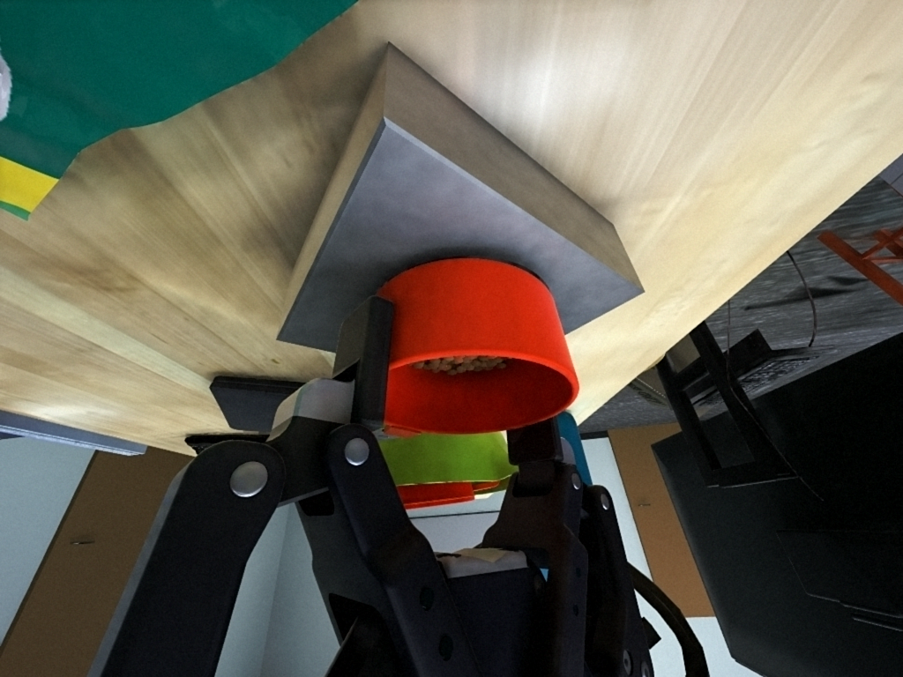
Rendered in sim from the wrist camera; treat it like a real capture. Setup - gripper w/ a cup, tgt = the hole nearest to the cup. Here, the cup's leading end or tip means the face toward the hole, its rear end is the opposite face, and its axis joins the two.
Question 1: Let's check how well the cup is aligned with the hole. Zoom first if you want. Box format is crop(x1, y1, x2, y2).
crop(240, 80, 640, 480)
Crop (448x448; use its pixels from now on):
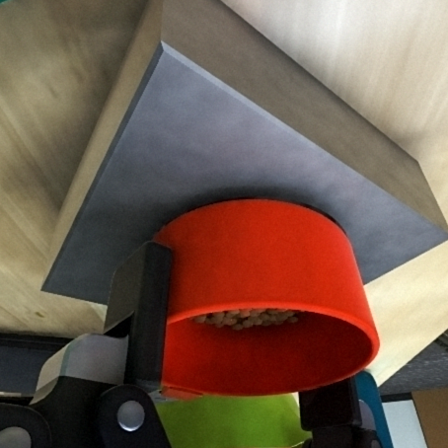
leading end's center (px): (248, 273)
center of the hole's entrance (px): (246, 270)
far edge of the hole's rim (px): (250, 313)
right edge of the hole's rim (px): (347, 259)
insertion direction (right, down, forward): [-0.07, -0.86, 0.50]
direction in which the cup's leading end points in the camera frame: [-0.02, -0.85, 0.53]
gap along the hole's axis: 8 mm
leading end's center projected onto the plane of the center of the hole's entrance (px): (246, 255)
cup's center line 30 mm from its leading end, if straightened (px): (256, 353)

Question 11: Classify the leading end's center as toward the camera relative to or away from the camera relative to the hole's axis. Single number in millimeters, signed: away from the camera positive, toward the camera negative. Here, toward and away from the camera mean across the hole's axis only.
-10

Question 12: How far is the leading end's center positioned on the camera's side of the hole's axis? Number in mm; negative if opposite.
10

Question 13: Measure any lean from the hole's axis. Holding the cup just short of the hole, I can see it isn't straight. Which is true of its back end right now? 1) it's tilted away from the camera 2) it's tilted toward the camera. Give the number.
2
